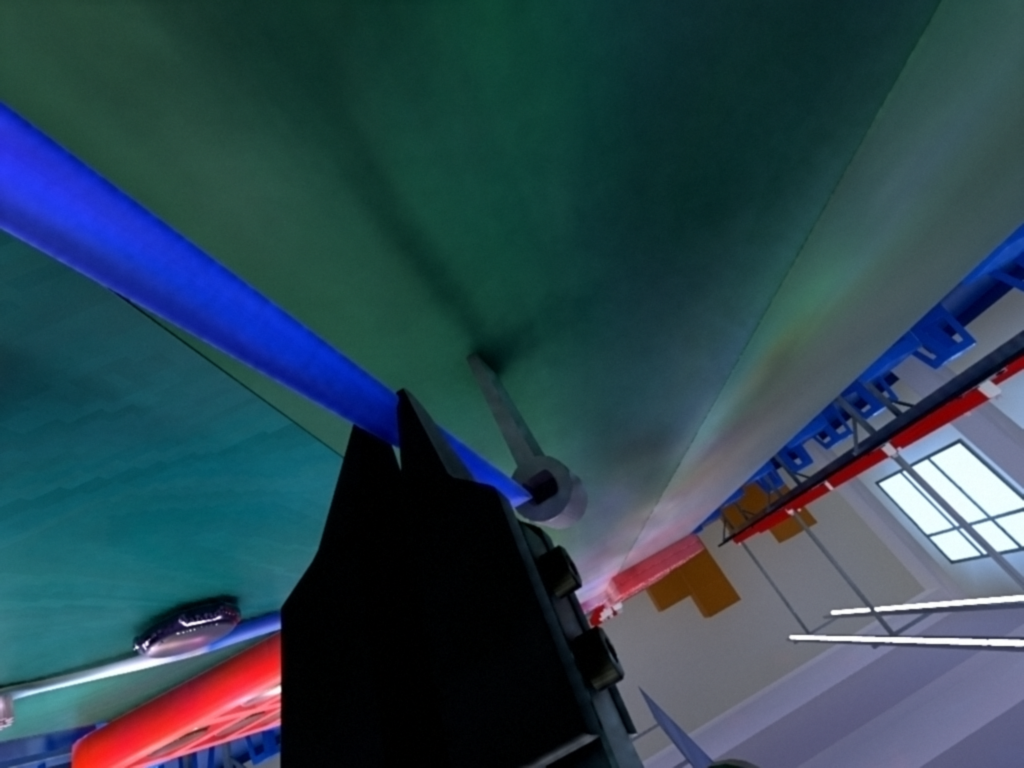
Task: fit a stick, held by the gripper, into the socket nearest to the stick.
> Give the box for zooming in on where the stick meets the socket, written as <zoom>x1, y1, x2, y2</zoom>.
<zoom>460, 450, 580, 570</zoom>
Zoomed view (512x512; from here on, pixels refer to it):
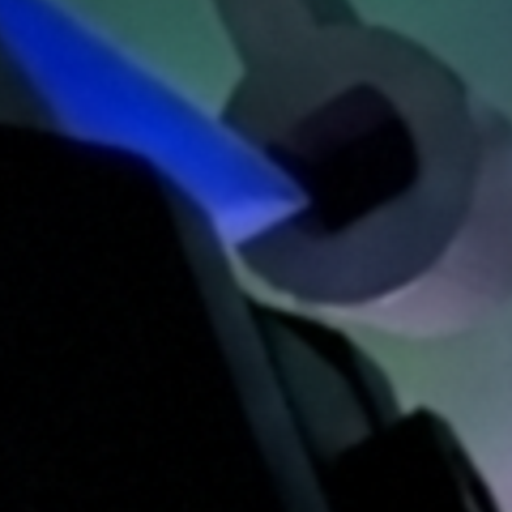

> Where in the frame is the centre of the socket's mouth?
(340, 160)

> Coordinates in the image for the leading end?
(264, 224)

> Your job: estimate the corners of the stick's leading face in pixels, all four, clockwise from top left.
(215, 242), (307, 191), (314, 205), (221, 257)

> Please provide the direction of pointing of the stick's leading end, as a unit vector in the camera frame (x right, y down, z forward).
[0.33, 0.42, 0.85]

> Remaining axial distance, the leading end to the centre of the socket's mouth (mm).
2.4 mm

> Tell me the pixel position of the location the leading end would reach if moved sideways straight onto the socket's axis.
(331, 155)

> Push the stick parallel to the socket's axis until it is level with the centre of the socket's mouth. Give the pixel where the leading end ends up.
(274, 228)

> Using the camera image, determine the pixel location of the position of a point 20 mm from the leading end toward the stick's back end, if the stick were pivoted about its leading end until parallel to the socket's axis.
(170, 185)

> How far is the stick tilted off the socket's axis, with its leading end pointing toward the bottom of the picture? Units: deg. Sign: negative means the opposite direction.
4

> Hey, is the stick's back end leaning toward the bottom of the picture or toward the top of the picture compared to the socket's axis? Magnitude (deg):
4 degrees up

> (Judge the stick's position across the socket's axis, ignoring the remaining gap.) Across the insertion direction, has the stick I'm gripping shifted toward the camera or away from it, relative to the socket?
It has shifted away from the camera.

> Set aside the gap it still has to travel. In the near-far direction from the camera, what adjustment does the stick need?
Move it nearer the camera.
